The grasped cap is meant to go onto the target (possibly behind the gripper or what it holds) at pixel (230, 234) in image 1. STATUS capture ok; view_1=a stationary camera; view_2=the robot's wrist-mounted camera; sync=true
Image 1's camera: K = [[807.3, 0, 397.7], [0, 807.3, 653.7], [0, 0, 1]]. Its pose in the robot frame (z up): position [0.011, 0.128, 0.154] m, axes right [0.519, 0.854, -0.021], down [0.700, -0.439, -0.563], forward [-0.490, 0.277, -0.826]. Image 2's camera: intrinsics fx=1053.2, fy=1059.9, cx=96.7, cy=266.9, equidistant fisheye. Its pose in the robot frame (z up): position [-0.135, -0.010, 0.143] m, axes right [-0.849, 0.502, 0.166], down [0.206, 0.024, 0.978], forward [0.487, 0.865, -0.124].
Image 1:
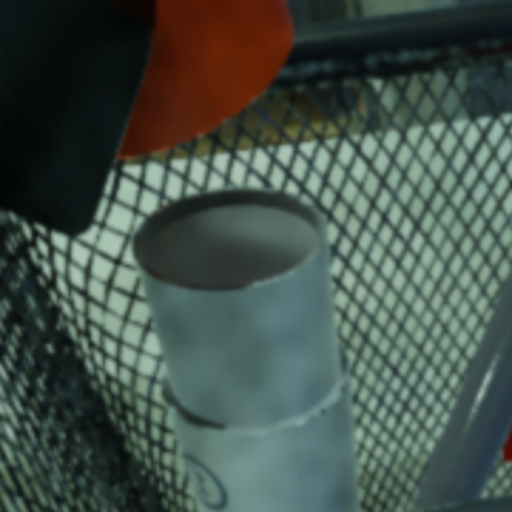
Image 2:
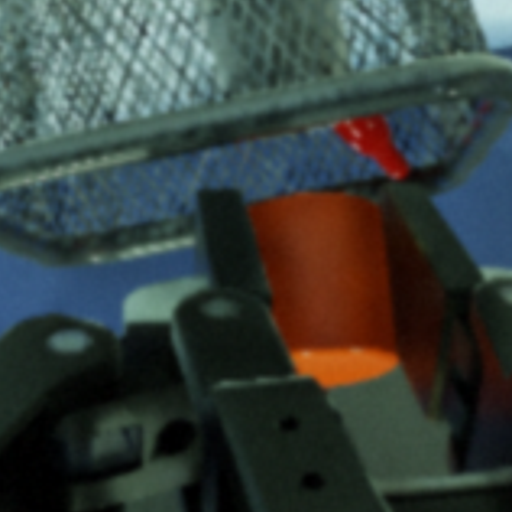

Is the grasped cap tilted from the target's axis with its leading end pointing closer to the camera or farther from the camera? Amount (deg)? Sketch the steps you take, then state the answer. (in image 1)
If it were straight, the grasped cap would be seen about 71° from end-on
It's seen about 67° from end-on
Its back end leans 71 - 67 = 4° closer to the camera, so its leading end points farther from the camera
Final answer: farther, 4 deg
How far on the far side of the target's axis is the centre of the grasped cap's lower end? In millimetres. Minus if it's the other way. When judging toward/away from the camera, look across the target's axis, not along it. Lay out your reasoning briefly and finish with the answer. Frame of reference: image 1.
Image 1: leading end at (166, 72), target at (230, 234)
Image 2: leading end at (303, 223), target at (295, 121)
Let g be the gap along the axis, d the offset away from image 1's camera, and s the offset to the right in image 1
s ≈ -3.2 mm
In image 1 it looks 14.9 mm out along the axis: 0.89 g + 0.46 d + 0.01 s = 14.9
In image 2 it looks -2.0 mm across the axis (right is positive): 1.0 d - 0.01 s = -2.0
Solving: g = 17.8 mm, d = -2.0 mm
Final answer: -2.0
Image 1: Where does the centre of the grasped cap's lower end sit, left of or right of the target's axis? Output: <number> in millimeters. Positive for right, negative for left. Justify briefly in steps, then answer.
Leading end at (166, 72), target at (230, 234)
Gap along the axis ≈ 17.9 mm
Pushed straight on, it lands at (205, 247)
Its miss has a component of 27.1 px left
Scale that way ≈ 8.42 px/mm
Offset = 27.1 / 8.42 = 3.2 mm
Final answer: -3.2
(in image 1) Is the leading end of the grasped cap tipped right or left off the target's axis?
right
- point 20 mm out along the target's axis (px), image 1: (191, 36)
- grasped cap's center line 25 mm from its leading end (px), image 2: (317, 371)
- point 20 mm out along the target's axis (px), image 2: (318, 235)
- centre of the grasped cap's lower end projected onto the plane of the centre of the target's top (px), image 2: (282, 119)
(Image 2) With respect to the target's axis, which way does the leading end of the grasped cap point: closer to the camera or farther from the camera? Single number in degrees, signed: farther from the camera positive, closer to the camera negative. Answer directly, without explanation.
+13
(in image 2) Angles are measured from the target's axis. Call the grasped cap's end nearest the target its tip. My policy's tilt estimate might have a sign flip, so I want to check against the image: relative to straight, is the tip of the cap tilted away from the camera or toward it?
The tip is tilted away from the camera.
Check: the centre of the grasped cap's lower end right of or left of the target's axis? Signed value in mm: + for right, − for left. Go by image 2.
-2.1
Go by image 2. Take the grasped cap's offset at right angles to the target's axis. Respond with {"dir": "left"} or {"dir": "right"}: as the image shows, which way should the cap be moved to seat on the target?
{"dir": "right"}
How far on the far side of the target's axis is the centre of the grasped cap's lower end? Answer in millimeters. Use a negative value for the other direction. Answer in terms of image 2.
-3.2
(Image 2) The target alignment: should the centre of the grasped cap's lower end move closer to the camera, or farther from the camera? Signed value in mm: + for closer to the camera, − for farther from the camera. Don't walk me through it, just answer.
-3.2
